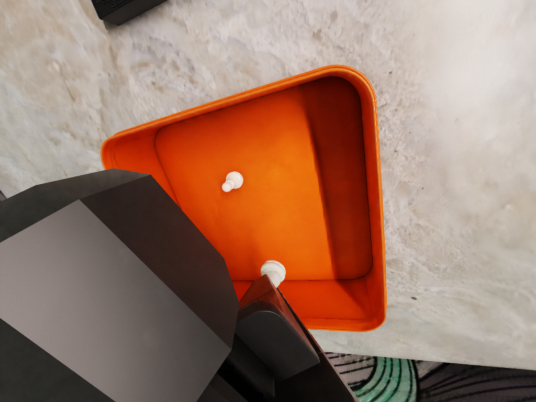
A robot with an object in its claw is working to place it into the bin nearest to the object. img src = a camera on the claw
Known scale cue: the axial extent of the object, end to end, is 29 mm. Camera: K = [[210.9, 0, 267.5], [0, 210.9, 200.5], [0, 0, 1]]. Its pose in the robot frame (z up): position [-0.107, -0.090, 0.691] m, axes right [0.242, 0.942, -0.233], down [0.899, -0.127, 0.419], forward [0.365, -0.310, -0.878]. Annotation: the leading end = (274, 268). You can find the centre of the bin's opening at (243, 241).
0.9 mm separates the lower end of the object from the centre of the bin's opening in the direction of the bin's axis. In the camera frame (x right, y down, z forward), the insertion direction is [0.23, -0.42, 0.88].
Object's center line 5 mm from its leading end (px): (272, 273)
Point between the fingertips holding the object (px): (268, 285)
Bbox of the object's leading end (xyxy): [263, 259, 286, 277]
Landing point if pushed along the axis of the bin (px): (274, 267)

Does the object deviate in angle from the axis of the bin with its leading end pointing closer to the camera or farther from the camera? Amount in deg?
4.7° closer

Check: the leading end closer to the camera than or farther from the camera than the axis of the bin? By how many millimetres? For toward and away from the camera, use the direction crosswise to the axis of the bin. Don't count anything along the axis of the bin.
10.7 mm farther

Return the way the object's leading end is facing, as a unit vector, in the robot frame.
[-0.04, 0.08, -1.00]

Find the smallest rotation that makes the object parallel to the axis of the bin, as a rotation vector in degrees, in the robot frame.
[-5, -2, 0]

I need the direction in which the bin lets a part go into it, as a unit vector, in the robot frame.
[0.00, 0.00, -1.00]

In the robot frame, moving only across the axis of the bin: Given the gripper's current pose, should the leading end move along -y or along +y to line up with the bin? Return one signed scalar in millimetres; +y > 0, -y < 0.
-17.6

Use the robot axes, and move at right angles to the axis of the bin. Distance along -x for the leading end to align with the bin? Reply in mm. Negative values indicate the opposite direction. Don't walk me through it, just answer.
24.2
